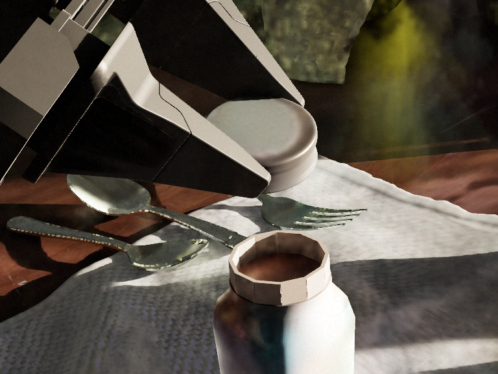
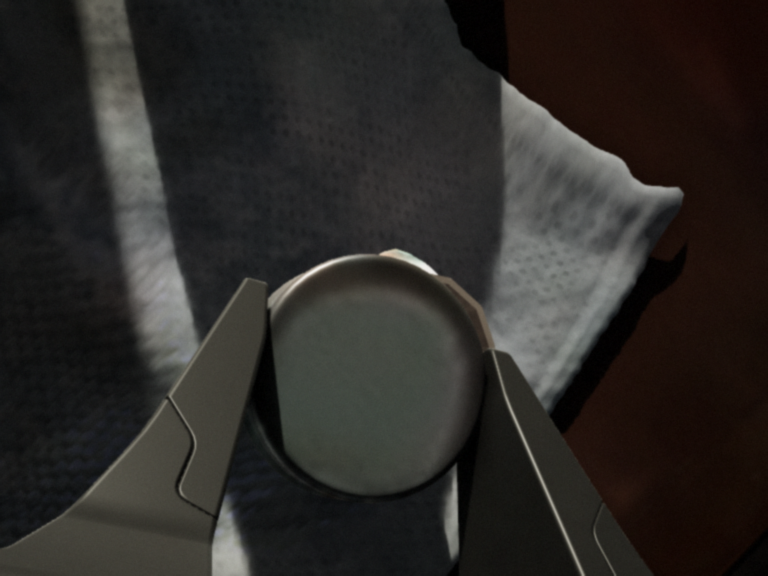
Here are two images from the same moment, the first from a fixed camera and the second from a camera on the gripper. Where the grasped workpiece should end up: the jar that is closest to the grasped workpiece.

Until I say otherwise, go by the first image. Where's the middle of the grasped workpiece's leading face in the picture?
(258, 157)
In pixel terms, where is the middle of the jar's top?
(278, 256)
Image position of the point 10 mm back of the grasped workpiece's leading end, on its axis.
(258, 134)
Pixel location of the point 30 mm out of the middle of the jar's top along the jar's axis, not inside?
(273, 182)
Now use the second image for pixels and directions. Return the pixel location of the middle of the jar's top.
(415, 350)
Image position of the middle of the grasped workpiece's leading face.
(352, 379)
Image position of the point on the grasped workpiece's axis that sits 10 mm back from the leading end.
(370, 376)
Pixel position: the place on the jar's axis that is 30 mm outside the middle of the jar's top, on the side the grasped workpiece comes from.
(449, 346)
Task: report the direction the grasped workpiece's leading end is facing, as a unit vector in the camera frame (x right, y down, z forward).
[-0.35, 0.15, 0.93]
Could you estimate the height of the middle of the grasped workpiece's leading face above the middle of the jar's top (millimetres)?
30.7 mm
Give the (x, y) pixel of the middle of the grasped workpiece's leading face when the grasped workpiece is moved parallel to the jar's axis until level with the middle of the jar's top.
(333, 378)
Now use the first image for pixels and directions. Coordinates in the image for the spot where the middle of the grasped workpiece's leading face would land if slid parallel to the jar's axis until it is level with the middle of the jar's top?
(264, 230)
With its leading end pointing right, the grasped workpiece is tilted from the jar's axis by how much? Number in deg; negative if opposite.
-3
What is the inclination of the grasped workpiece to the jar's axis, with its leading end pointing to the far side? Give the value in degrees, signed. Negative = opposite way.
11
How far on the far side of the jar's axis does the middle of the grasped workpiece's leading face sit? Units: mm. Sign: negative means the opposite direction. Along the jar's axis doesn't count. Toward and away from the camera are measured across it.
18.5
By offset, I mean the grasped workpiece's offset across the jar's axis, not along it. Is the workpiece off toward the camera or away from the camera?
away from the camera
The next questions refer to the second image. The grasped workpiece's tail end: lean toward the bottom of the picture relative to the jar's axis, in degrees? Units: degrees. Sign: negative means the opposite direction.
-3
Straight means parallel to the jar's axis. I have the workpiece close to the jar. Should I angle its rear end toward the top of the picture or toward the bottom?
Bottom
